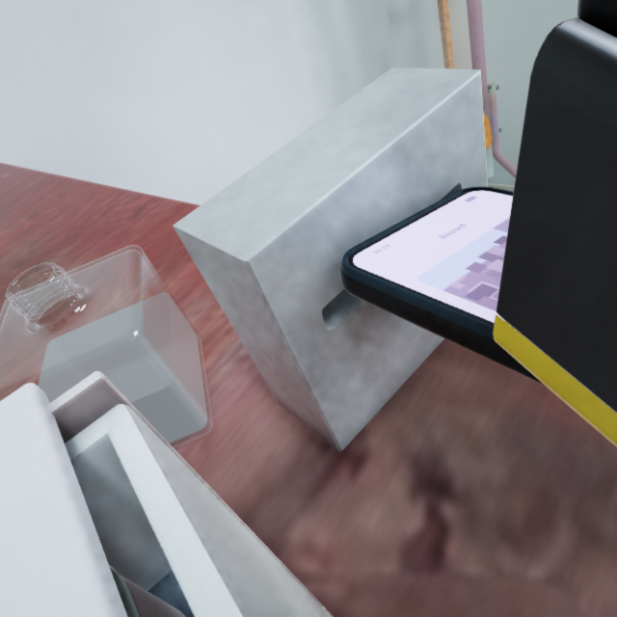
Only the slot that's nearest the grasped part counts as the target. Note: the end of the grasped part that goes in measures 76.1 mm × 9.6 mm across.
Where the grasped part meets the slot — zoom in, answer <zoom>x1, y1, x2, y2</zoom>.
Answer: <zoom>270, 70, 600, 400</zoom>
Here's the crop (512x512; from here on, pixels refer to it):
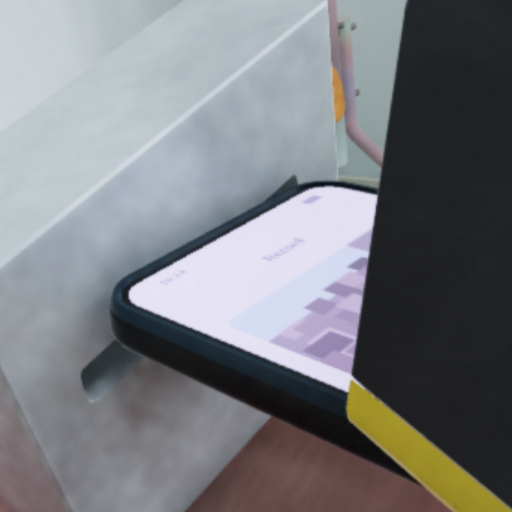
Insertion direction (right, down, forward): [-0.66, -0.35, 0.67]

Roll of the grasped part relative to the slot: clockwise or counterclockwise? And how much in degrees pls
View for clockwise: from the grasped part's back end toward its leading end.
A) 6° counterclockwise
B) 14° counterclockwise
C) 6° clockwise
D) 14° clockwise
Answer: D

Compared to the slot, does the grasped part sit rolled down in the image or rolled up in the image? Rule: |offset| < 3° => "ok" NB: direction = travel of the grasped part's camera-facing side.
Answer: Up
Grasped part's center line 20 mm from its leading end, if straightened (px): [290, 269]

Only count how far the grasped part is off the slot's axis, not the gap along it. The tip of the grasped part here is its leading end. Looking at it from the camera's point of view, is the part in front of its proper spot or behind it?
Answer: front

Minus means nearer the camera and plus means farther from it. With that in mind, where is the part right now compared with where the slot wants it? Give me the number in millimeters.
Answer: -3.4 mm
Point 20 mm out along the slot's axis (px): [275, 308]
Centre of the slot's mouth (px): [200, 282]
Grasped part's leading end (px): [211, 245]
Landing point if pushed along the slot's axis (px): [205, 243]

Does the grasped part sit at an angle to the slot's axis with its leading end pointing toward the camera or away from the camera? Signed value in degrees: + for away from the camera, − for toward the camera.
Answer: 0
